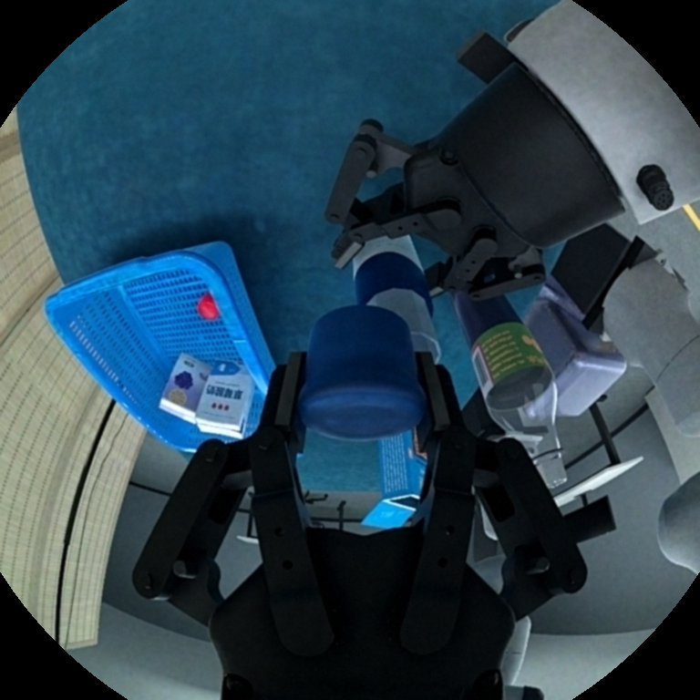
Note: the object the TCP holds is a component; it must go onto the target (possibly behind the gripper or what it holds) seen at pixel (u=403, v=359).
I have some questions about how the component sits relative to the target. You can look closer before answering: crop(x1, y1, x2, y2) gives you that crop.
crop(190, 170, 500, 480)
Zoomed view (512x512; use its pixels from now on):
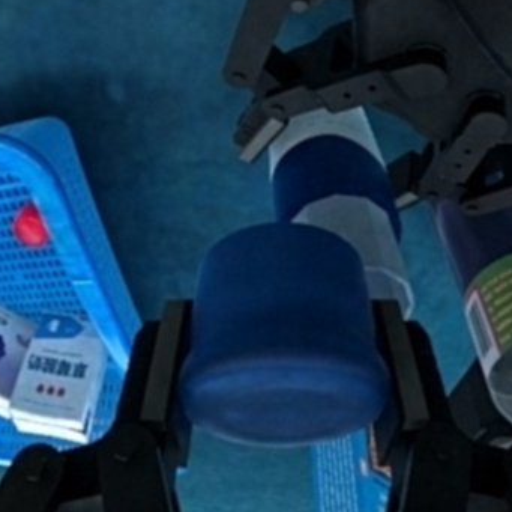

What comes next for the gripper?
Tilt the component's rear end 5.7° toward the viewer, pivoting on its leading end. Shift the component 19.4 mm to the right and 21.7 mm away from the viewer. Then push it straight on.

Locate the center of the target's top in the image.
[352, 311]

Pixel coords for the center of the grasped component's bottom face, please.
[281, 283]

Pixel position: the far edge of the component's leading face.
[291, 329]

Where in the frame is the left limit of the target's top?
[289, 318]

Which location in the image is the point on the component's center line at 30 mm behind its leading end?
[283, 383]

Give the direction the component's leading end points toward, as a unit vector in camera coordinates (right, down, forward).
[0.00, -0.80, 0.61]

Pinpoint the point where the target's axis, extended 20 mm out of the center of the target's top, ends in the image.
[360, 365]

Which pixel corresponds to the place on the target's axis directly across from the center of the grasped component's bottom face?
[354, 326]

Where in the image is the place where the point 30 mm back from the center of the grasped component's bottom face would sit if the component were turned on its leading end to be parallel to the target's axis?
[284, 377]

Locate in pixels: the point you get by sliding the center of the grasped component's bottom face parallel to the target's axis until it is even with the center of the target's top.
[281, 268]

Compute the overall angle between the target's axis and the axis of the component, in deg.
5.9°
